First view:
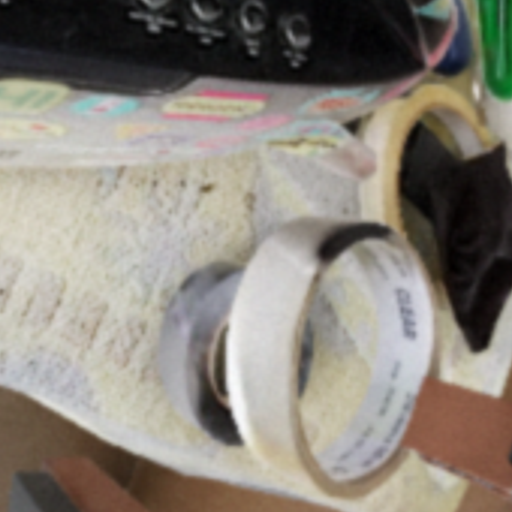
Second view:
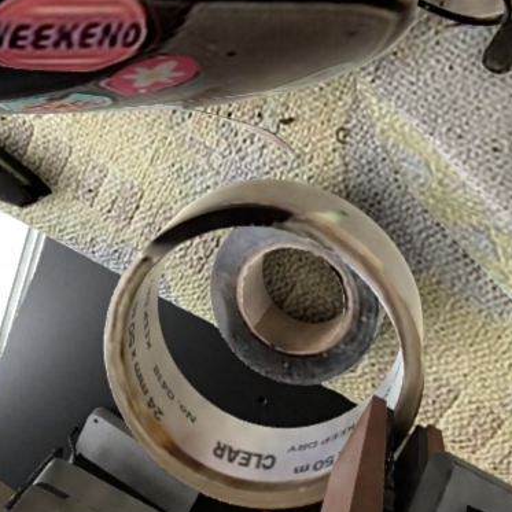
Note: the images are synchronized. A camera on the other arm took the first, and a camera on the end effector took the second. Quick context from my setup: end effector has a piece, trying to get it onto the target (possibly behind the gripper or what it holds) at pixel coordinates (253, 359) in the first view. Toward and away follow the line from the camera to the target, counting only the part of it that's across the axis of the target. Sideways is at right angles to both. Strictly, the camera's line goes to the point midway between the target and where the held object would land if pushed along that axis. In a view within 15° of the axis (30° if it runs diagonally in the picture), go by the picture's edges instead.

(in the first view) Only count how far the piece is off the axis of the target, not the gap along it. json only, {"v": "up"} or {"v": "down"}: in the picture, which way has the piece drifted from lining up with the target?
{"v": "up"}
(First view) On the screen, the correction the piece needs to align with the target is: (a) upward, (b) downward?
(b) downward
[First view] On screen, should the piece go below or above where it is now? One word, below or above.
below
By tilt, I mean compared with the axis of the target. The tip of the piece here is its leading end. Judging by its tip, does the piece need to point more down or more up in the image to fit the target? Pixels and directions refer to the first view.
up
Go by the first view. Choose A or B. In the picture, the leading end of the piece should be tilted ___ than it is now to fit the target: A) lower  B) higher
B
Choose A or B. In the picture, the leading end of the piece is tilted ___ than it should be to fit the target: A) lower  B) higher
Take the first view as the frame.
A
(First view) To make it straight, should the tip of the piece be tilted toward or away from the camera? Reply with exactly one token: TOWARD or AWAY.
AWAY
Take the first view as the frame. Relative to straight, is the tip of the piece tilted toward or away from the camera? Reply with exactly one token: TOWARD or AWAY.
TOWARD
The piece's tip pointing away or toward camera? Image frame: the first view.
toward
